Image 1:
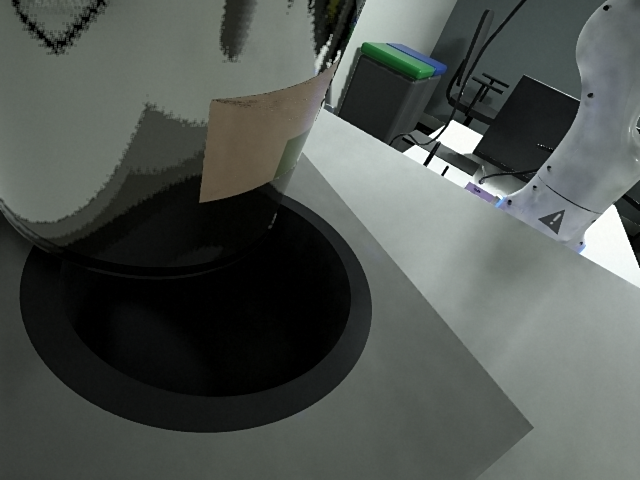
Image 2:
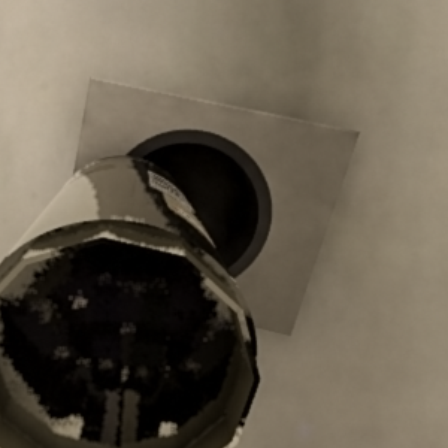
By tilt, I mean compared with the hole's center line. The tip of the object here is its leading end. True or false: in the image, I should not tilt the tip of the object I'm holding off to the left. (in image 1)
True
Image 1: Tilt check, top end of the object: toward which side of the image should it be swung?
Left
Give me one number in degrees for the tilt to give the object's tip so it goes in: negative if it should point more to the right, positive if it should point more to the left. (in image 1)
-3°
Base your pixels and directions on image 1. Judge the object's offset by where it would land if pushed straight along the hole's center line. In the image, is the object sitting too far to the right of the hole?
No
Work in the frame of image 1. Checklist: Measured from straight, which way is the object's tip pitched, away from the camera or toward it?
The tip is pitched 5° away from the camera.
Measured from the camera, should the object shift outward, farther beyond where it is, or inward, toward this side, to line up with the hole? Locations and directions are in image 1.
Inward
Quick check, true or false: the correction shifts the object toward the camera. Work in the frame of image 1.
True
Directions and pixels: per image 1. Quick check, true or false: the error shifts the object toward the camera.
False
